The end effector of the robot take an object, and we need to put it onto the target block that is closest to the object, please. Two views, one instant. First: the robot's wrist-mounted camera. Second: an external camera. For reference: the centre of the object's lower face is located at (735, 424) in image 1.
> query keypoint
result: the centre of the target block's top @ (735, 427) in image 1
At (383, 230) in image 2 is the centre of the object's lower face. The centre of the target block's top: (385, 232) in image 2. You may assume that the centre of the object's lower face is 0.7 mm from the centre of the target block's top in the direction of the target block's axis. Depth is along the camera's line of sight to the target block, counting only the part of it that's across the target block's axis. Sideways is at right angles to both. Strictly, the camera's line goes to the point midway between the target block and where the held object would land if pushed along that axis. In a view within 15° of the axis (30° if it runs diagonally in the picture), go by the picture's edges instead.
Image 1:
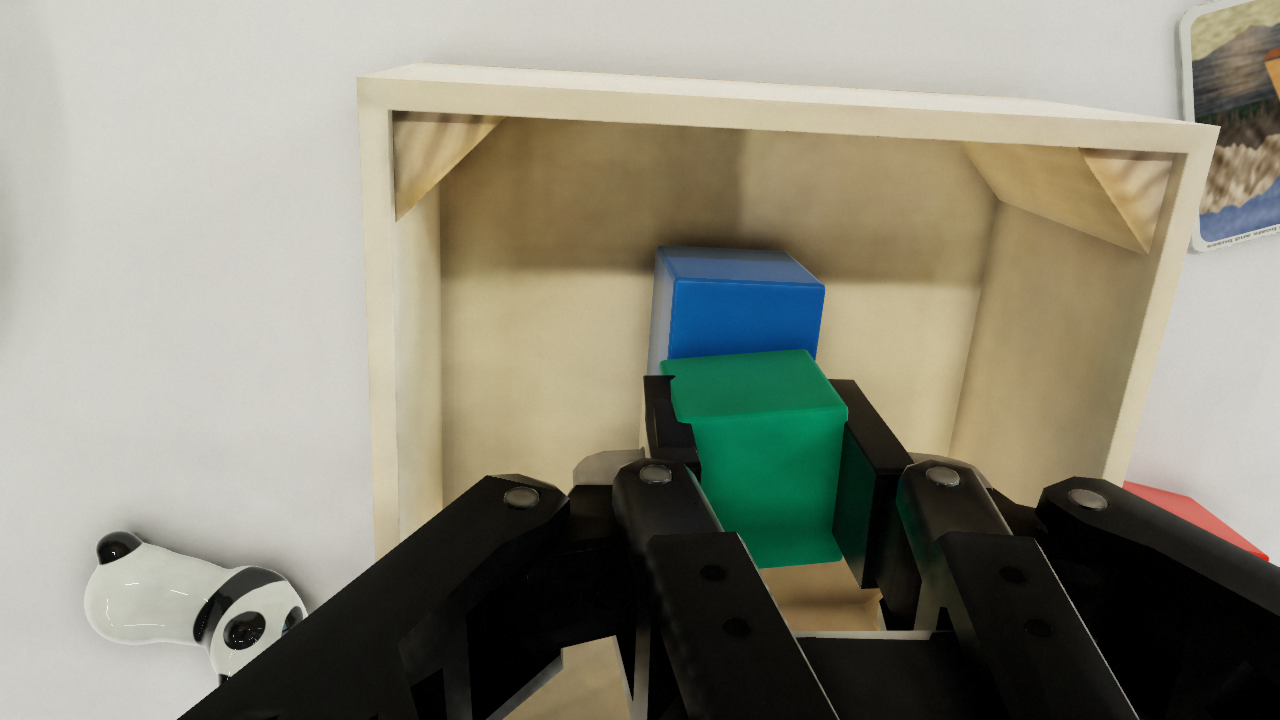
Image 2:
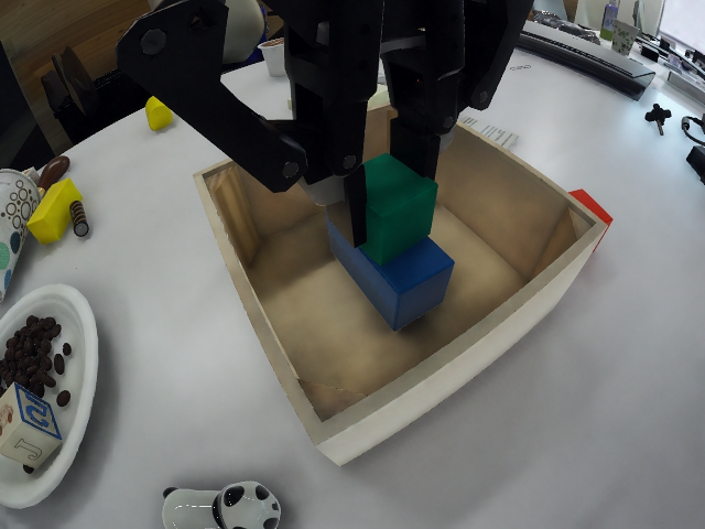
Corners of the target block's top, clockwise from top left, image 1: (673, 278), (828, 284), (790, 559), (651, 557)
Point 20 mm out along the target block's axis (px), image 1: (754, 474)
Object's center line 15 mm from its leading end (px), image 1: (749, 459)
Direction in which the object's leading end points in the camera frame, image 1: [-0.08, -0.35, 0.93]
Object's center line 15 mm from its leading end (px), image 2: (384, 204)
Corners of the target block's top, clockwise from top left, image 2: (323, 207), (375, 185), (456, 261), (398, 296)
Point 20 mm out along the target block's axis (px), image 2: (385, 197)
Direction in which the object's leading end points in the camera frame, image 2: [0.06, 0.62, 0.78]
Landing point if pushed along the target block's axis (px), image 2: (383, 231)
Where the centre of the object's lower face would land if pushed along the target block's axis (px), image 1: (734, 423)
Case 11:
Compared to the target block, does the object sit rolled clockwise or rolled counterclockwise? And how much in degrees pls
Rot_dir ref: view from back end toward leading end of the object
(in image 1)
7 deg counterclockwise
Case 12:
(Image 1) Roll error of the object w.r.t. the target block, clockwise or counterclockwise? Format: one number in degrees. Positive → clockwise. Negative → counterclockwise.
-7
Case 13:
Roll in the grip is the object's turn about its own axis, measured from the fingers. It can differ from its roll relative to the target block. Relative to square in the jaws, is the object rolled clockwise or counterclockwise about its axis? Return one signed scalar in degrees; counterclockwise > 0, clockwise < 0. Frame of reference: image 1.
5
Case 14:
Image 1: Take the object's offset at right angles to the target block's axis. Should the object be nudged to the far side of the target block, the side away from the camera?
Yes
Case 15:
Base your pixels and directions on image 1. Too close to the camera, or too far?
Too close.
